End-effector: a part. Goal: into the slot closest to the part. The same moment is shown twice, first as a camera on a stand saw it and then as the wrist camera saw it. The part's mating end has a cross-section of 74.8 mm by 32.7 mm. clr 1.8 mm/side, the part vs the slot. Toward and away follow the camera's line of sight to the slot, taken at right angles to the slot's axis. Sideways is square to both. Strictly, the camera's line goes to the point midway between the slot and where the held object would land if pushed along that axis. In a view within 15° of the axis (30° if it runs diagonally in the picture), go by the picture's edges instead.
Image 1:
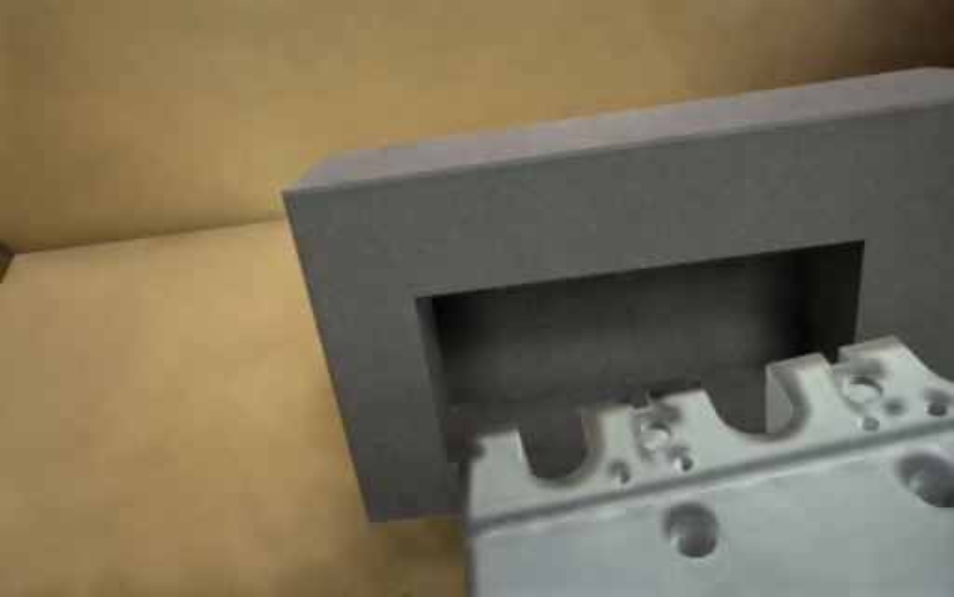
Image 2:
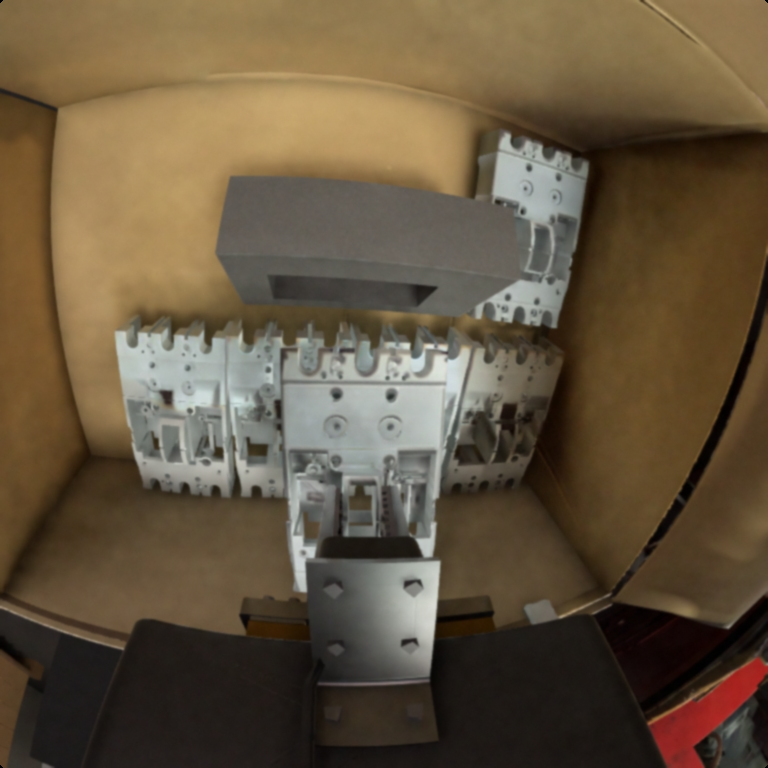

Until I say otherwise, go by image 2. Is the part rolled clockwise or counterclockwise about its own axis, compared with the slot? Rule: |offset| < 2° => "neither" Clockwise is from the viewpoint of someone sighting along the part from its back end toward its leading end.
counterclockwise
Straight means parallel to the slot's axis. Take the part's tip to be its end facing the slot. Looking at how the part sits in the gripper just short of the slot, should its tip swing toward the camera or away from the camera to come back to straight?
Its tip should swing 12° away from the camera.
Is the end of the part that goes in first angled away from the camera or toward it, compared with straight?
toward
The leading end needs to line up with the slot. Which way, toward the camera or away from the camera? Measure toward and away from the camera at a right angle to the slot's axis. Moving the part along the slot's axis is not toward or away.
toward
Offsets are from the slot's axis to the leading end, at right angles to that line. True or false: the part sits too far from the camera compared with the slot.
True
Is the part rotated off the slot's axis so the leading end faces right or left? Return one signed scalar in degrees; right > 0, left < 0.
0
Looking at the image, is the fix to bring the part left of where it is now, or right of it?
The fix is to bring it left.
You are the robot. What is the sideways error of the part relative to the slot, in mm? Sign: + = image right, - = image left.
+7 mm
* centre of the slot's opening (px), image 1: [639, 360]
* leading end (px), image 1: [735, 453]
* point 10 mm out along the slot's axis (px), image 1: [652, 388]
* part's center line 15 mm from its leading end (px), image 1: [782, 545]
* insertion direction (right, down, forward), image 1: [0.00, -0.39, 0.92]
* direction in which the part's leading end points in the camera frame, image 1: [-0.05, -0.56, 0.83]
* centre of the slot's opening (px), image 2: [350, 291]
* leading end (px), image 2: [363, 347]
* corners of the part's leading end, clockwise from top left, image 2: [280, 347], [292, 345], [433, 348], [448, 351]
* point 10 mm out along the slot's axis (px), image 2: [349, 311]
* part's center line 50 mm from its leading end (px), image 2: [361, 447]
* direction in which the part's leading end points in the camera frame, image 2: [0.03, -0.99, -0.13]
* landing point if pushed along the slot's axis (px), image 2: [365, 293]
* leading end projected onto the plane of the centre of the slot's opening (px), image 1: [680, 362]
